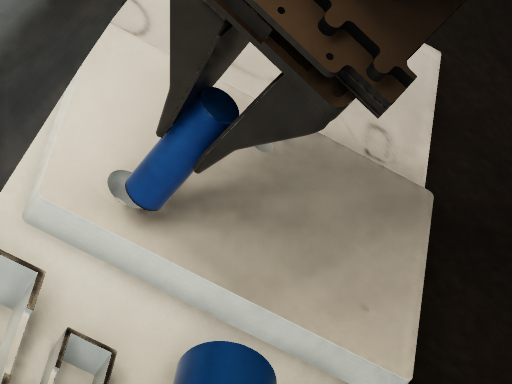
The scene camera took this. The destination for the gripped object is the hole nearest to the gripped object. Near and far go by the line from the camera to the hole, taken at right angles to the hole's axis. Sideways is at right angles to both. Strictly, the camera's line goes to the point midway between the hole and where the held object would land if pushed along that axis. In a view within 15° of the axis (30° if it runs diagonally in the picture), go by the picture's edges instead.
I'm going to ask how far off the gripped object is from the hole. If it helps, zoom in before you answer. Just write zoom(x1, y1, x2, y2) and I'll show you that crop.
zoom(10, 80, 270, 340)
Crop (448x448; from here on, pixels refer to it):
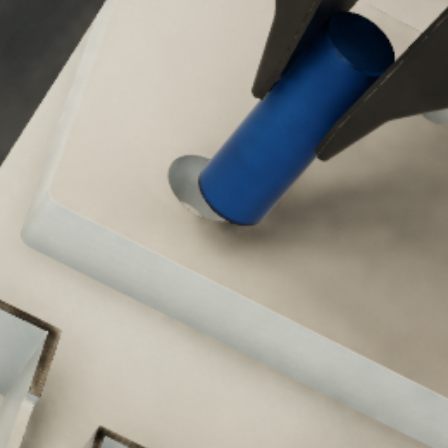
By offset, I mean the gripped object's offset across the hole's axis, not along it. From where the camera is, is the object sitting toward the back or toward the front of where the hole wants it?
front
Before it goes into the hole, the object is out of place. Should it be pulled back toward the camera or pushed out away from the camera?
Pushed out
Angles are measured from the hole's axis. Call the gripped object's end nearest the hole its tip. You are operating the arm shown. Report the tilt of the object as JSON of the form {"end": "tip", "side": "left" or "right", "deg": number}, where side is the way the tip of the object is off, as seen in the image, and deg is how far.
{"end": "tip", "side": "left", "deg": 4}
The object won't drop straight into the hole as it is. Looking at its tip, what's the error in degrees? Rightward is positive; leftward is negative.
-4°
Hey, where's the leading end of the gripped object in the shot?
(231, 195)
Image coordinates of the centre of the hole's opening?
(206, 187)
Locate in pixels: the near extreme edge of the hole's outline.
(190, 209)
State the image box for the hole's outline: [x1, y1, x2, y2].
[168, 155, 244, 220]
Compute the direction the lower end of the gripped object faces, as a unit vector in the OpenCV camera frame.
[-0.53, 0.59, 0.61]
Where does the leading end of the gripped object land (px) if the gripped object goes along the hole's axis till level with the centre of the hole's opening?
(211, 224)
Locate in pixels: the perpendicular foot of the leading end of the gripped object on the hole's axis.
(226, 158)
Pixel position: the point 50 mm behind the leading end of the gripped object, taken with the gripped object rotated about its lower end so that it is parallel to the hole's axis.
(346, 33)
